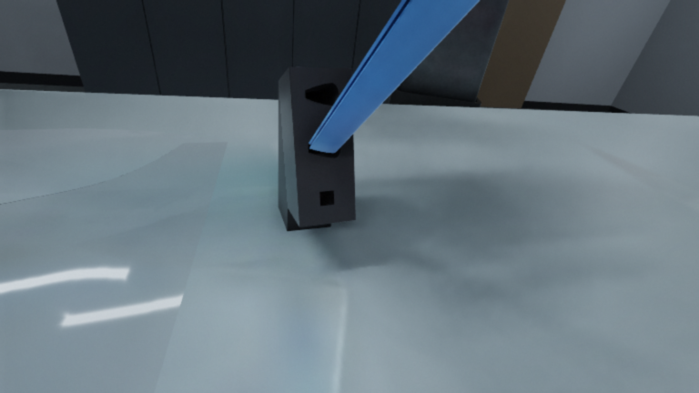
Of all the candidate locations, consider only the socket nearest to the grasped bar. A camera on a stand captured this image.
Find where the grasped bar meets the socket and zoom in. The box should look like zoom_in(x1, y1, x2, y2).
zoom_in(280, 120, 380, 220)
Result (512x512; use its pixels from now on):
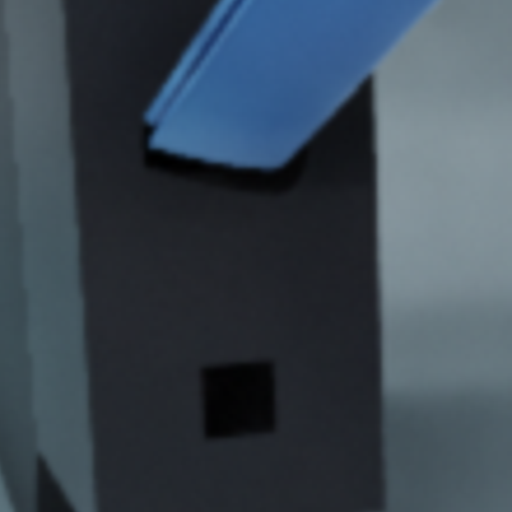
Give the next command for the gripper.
Tilt the grasped bar's tail end 3 degrees left and 22 degrees down in the image, pivoting on its leading end. Shift the grasped bar 2 mm right and 2 mm down in the image. Then push it straight in.
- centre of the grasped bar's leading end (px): x=222, y=127
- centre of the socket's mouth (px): x=227, y=143
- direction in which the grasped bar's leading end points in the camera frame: [-0.34, 0.20, 0.92]
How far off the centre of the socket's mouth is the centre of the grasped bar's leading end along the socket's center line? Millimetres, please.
Unclear when looking along the axis: probably 0 to 14 mm. A look from the side would help.
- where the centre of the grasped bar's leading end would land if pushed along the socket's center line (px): x=203, y=124
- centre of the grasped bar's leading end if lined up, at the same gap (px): x=246, y=146
